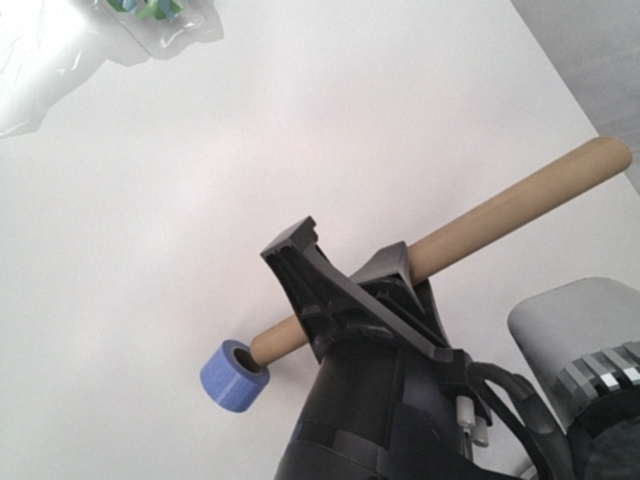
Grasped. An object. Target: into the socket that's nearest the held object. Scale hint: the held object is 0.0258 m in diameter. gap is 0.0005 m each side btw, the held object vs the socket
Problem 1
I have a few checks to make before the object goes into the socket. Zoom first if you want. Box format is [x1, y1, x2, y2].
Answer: [230, 300, 330, 400]
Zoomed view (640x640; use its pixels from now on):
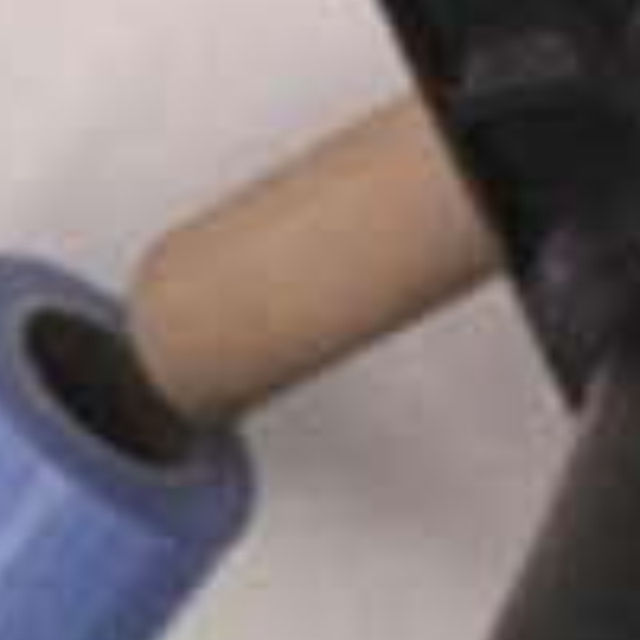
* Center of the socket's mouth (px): (110, 386)
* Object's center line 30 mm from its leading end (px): (363, 232)
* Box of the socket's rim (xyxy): [21, 308, 195, 470]
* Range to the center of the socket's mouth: 22.3 cm
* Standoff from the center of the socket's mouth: 5 mm
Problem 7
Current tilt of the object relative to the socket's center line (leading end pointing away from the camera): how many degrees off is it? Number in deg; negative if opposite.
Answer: 20
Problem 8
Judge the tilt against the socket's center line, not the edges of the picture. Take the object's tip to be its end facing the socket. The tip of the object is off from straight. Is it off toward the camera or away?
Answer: away
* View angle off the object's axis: 54 degrees
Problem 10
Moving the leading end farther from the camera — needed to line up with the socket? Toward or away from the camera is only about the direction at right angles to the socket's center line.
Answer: No
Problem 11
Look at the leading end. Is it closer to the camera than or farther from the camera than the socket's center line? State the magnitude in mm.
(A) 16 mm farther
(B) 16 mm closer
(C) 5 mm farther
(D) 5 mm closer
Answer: A
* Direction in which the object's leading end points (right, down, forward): [-0.82, 0.53, 0.22]
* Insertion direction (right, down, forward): [-0.63, 0.76, -0.14]
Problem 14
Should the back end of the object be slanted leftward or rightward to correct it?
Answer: It should be slanted leftward.
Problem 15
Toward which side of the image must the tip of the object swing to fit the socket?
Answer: Right
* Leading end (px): (188, 331)
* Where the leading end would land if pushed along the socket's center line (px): (161, 364)
